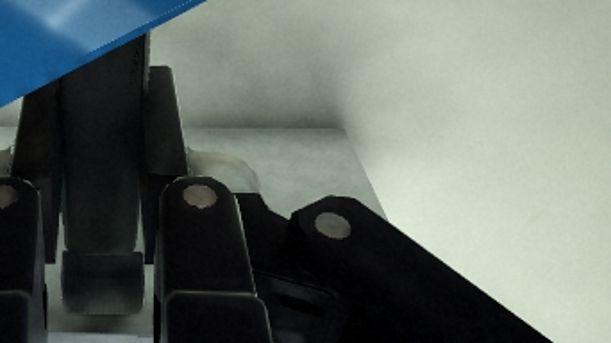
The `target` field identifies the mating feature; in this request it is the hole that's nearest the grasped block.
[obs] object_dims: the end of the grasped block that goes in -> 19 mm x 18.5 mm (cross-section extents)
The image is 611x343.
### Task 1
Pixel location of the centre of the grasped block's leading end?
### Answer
(99, 225)
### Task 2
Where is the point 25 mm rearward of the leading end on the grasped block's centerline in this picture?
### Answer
(98, 158)
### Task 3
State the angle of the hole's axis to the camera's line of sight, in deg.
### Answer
42.0
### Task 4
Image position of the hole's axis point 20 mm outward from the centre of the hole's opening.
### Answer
(101, 223)
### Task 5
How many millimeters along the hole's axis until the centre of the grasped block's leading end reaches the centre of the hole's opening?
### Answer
14 mm
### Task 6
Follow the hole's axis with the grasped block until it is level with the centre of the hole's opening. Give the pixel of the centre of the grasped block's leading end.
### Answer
(99, 263)
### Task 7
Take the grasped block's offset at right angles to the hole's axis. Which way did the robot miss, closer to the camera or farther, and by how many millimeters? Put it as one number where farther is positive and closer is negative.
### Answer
+6 mm
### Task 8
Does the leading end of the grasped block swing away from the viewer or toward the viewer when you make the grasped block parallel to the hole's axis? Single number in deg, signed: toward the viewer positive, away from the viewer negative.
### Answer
10.7
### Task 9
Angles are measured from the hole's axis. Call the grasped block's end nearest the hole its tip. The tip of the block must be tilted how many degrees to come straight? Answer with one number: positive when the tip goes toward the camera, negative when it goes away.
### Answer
+10.7°
